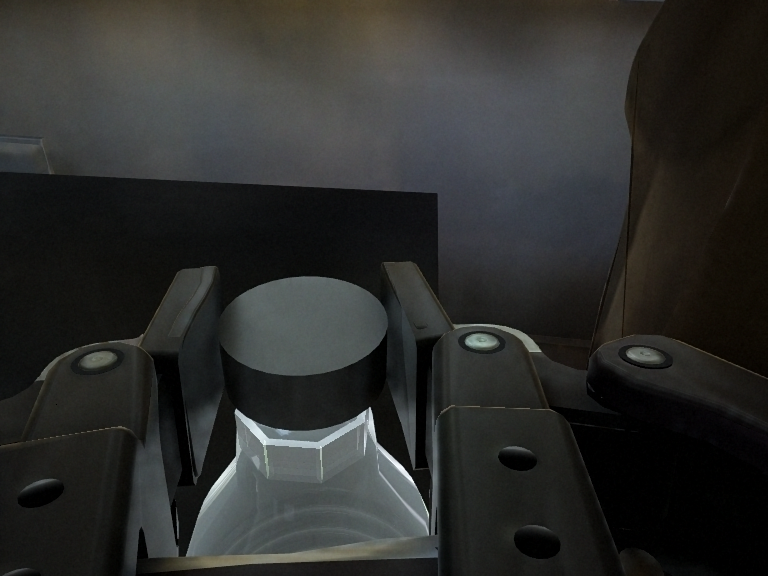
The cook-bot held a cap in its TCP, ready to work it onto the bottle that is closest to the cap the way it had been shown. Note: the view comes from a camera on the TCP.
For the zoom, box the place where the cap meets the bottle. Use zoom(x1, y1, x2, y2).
zoom(150, 250, 430, 530)
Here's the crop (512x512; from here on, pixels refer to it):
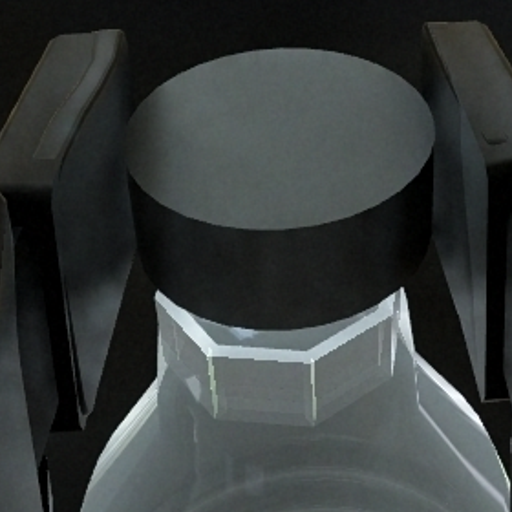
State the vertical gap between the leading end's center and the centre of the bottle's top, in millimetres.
2
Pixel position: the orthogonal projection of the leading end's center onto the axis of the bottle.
(280, 257)
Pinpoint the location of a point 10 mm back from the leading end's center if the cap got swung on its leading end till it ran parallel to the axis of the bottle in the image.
(281, 146)
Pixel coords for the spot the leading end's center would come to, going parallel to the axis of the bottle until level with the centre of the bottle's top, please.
(287, 238)
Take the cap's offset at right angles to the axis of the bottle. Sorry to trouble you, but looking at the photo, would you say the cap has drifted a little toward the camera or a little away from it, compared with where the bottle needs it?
away
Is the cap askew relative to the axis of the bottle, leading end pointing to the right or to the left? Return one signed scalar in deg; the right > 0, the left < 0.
-0.1
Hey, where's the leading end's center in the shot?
(286, 224)
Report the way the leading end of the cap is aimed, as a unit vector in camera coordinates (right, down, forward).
[-0.02, 0.84, 0.54]
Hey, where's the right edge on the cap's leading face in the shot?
(430, 213)
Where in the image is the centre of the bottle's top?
(281, 271)
